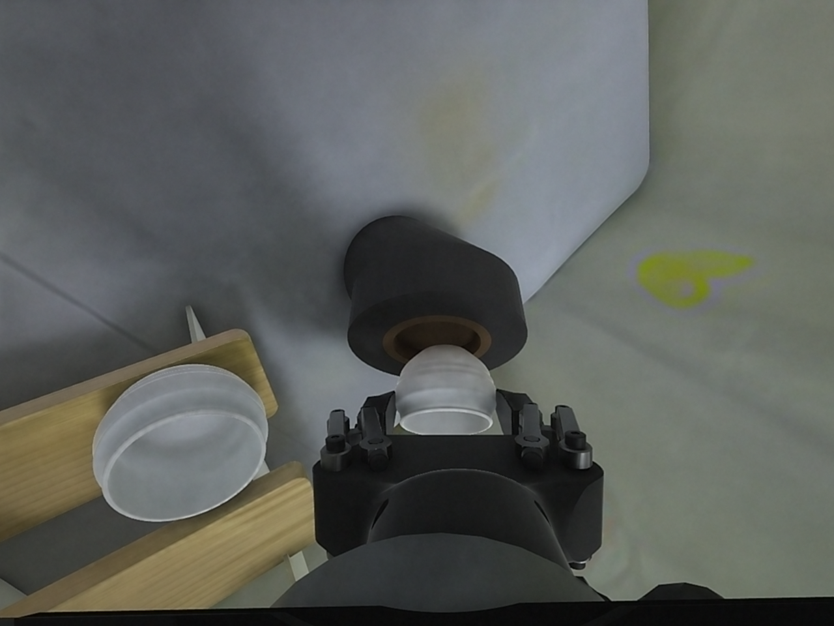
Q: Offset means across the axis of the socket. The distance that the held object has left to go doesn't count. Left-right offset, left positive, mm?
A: -4.5 mm
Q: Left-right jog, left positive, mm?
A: 4.5 mm
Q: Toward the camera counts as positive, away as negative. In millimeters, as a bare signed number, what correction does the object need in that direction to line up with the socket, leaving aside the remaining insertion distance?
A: 7.0
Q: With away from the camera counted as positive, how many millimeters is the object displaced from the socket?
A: 7.0 mm
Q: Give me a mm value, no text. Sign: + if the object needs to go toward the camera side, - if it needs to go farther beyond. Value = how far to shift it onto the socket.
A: 7.0
